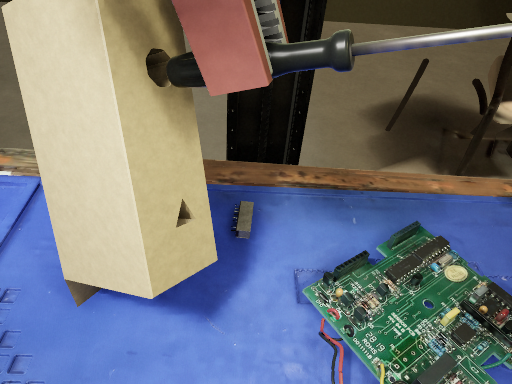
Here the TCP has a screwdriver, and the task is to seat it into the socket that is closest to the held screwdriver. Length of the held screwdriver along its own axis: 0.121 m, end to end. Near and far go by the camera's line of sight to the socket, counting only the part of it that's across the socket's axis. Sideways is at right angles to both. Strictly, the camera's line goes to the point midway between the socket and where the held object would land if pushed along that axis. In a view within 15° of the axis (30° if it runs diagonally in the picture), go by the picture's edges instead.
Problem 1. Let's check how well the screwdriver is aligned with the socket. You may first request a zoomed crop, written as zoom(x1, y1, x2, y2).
zoom(110, 20, 210, 120)
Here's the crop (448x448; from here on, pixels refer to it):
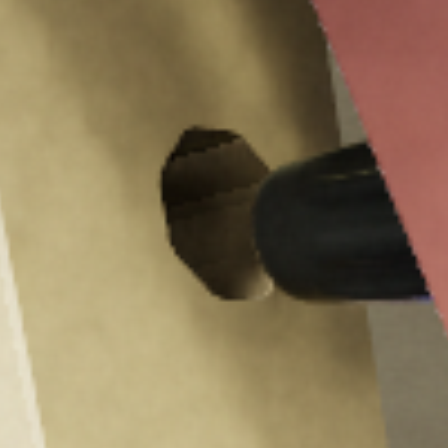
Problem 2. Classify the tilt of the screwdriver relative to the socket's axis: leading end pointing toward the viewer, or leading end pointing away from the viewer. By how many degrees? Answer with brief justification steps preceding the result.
Leading end at (278, 237)
10 mm back along its center line: (392, 222)
If it were straight, that would be at (377, 212)
The difference has a component of 13.5 px away from the viewer
At about 9.07 px/mm, that's 13.5 / 9.07 = 1.5 mm
Its rear end leans asin(1.5 / 10) = 9° that way, so its leading end points toward the viewer
Answer: toward, 9°
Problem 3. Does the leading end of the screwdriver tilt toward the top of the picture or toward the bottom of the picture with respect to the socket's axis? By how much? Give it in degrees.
up, 6°
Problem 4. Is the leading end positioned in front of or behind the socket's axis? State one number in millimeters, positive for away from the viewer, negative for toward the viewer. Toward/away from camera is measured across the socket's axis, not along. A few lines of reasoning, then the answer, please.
Leading end at (278, 237), socket at (228, 215)
Gap along the axis ≈ 3.6 mm
Pushed straight in, it lands at (244, 245)
Its miss has a component of 6.8 px away from the viewer
Scale that way ≈ 9.5 px/mm
Offset = 6.8 / 9.5 = 0.7 mm
Answer: 0.7
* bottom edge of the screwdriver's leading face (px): (292, 301)
